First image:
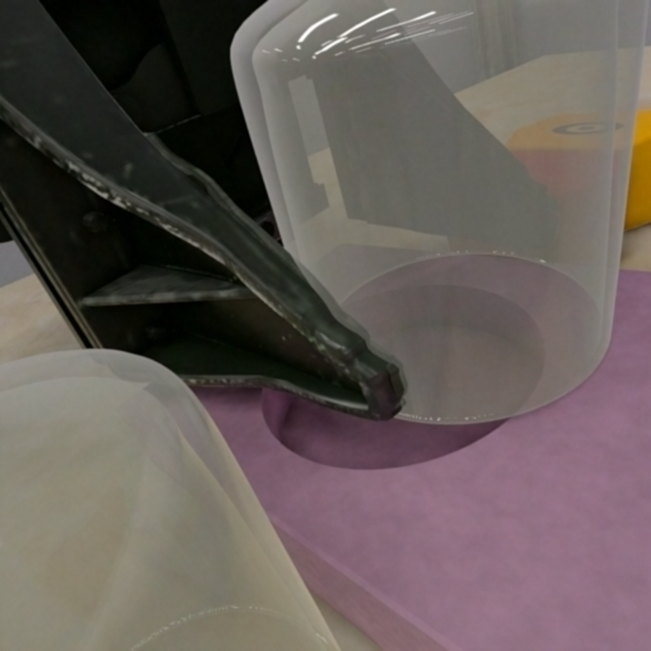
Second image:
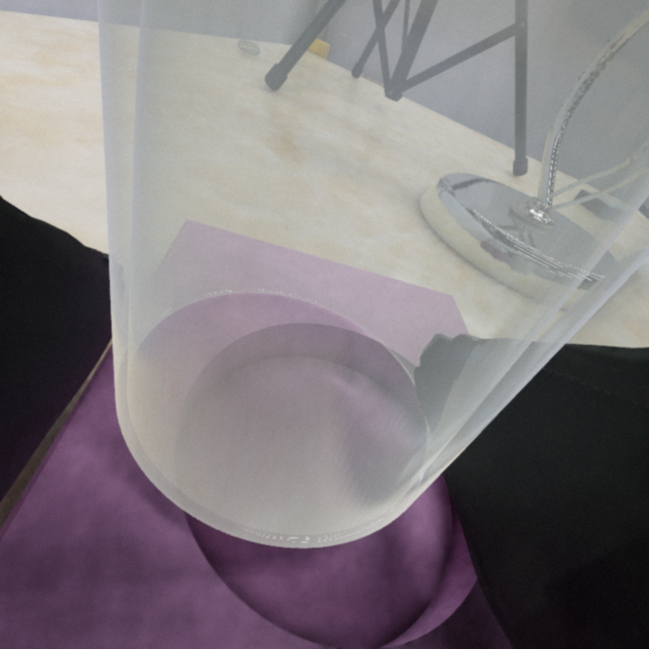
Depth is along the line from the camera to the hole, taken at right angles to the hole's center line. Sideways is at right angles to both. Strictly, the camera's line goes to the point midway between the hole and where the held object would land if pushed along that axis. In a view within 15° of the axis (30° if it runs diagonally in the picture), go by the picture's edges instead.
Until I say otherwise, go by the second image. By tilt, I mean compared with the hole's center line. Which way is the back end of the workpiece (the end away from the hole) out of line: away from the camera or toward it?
Away from the camera
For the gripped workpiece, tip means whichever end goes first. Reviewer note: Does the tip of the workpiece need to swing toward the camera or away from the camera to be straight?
The tip needs to swing 5° away from the camera.
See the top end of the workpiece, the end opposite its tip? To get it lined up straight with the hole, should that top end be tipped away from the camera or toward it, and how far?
Toward the camera, 5 degrees.
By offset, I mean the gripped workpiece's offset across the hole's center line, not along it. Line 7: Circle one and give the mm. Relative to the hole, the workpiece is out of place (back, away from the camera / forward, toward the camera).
Back, away from the camera, 2.7 mm
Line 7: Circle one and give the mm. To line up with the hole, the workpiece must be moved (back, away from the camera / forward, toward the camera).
Forward, toward the camera, 2.7 mm
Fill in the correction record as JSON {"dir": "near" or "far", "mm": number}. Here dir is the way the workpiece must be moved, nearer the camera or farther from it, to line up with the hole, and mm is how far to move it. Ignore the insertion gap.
{"dir": "near", "mm": 2.7}
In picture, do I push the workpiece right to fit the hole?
Yes
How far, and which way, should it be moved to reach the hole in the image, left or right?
16.4 mm right
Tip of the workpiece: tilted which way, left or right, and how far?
3° to the right
